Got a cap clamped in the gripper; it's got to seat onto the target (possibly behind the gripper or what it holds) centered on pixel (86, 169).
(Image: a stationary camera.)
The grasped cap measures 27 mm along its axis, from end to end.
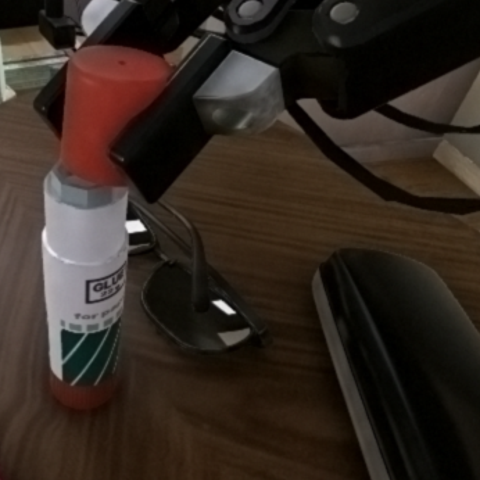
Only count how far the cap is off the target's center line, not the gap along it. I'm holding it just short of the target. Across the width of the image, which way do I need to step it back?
To the left.

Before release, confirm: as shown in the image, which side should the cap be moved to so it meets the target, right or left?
Left

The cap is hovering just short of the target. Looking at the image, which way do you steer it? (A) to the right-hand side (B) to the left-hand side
B

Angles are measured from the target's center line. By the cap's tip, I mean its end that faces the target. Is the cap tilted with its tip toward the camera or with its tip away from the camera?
It's tilted 3.4° with its tip toward the camera.

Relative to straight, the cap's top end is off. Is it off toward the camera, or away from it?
away

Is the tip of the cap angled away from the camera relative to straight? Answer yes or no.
no

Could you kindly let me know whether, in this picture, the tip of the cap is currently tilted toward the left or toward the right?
The tip is tilted toward the left.
